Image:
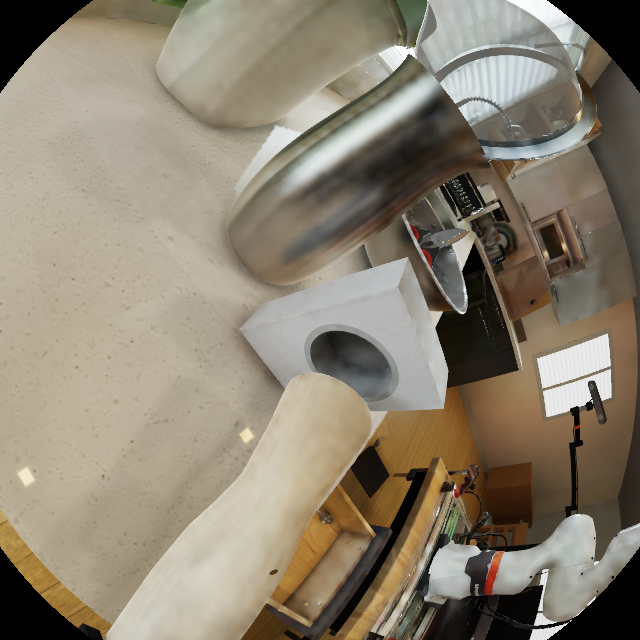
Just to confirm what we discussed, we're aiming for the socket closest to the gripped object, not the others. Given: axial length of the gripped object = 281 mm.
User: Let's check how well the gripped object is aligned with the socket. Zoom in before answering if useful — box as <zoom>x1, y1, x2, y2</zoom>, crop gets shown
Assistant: <zoom>140, 270, 510, 640</zoom>
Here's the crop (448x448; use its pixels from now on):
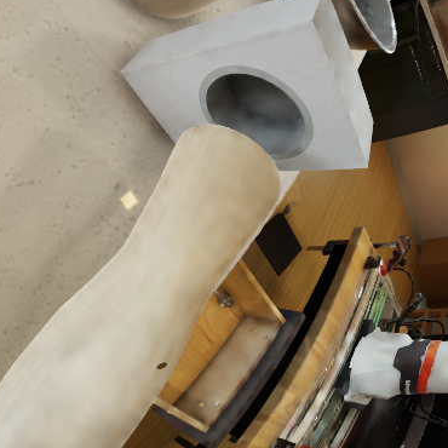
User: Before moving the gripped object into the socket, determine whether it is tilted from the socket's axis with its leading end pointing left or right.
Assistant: right
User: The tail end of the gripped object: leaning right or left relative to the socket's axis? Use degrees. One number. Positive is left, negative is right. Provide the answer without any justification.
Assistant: 3
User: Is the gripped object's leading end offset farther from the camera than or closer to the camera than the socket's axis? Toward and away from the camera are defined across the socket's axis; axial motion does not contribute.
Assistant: farther
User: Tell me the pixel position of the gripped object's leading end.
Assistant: (234, 160)
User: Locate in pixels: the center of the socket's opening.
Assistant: (254, 118)
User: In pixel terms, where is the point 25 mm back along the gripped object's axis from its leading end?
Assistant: (202, 214)
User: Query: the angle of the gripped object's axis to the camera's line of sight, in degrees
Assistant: 60
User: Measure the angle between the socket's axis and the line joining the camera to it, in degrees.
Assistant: 51
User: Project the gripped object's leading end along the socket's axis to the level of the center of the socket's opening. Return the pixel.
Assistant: (251, 124)
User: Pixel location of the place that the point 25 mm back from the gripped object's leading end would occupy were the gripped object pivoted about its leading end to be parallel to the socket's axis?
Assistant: (206, 216)
